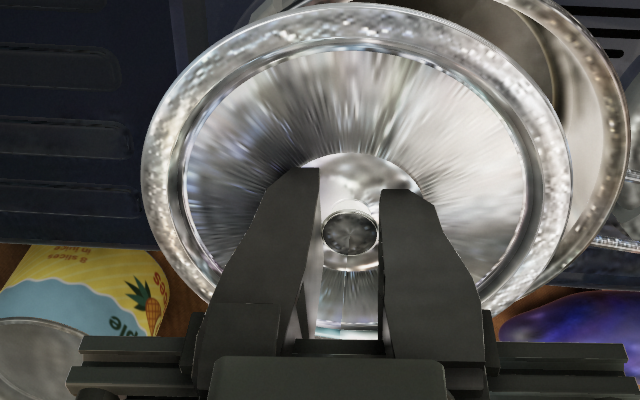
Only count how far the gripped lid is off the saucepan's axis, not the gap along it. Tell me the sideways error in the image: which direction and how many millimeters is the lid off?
Left, 14 mm

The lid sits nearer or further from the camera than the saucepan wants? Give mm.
Further, 6 mm.
